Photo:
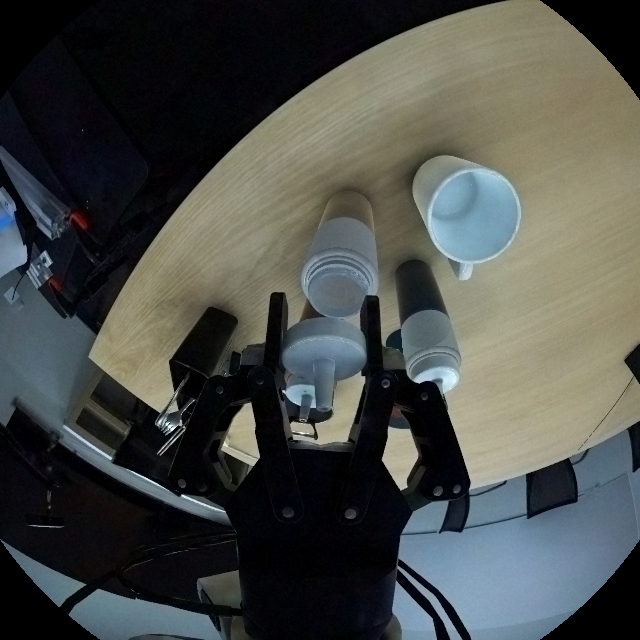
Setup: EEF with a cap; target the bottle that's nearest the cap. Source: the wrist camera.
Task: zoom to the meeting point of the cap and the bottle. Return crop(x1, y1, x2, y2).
crop(220, 240, 470, 490)
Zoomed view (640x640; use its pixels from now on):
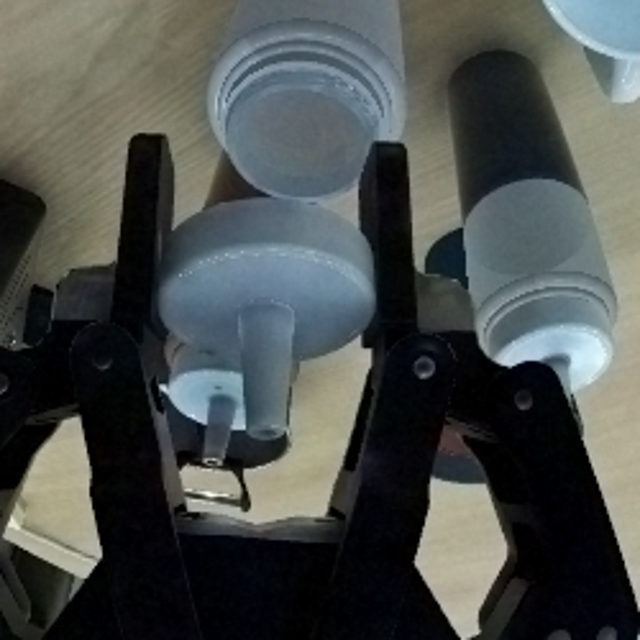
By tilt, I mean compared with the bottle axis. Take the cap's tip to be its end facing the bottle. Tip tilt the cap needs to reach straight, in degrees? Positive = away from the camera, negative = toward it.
+5.9°
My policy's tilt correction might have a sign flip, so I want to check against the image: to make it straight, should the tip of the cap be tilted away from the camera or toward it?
The tip should be tilted away from the camera.
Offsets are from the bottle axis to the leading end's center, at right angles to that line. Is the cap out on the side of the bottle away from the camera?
Yes
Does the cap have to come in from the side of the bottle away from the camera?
Yes
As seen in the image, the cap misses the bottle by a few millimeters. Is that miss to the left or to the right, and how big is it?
To the left, 3.0 mm
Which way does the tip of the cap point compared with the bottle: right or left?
Left
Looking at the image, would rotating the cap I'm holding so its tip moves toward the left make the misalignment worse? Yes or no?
Yes
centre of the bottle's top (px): (300, 146)
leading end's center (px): (266, 267)
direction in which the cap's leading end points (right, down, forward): [0.01, -0.75, 0.66]
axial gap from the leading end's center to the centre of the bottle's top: 35.1 mm
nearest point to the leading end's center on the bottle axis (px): (284, 260)
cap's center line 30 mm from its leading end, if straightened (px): (243, 403)
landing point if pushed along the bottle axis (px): (285, 153)
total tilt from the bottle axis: 9.5°
